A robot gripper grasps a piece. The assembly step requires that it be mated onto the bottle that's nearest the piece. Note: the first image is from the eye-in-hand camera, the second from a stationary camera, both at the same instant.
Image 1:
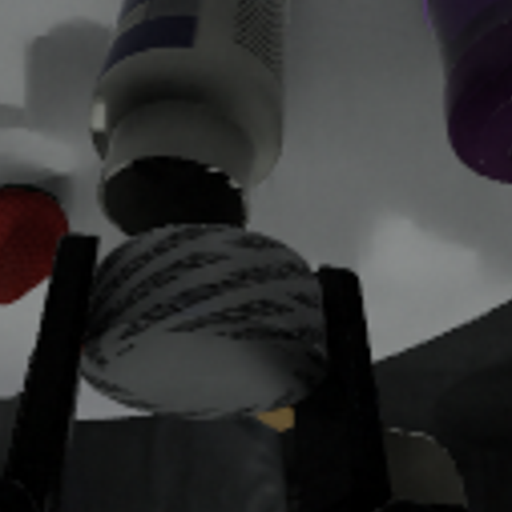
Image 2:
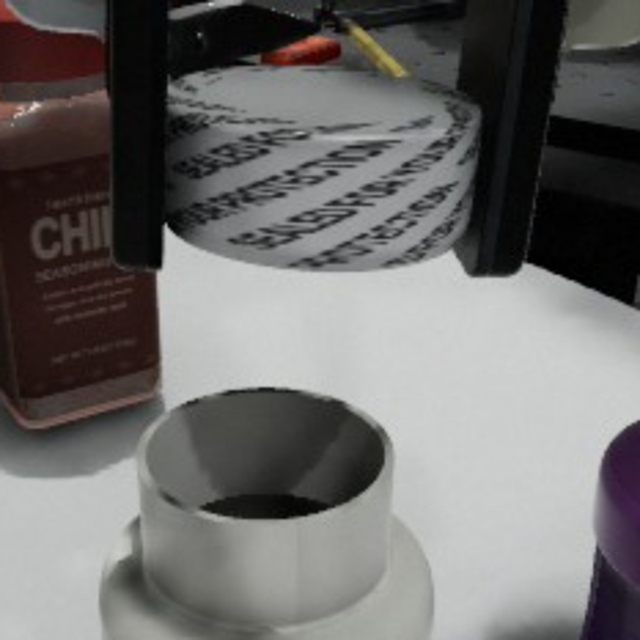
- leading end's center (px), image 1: [206, 289]
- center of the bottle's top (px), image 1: [173, 208]
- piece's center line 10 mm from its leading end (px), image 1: [204, 341]
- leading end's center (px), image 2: [311, 221]
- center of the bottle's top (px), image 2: [264, 450]
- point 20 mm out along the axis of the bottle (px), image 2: [263, 310]
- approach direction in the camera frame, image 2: [0.02, 0.87, 0.49]
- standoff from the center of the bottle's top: 26 mm
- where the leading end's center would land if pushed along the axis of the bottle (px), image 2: [309, 397]
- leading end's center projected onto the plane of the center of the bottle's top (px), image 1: [219, 177]
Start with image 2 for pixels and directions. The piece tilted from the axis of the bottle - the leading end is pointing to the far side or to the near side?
near side
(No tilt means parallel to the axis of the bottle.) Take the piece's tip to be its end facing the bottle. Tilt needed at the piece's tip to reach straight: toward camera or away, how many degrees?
Away, 3°
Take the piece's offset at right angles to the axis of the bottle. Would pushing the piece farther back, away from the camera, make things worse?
Yes
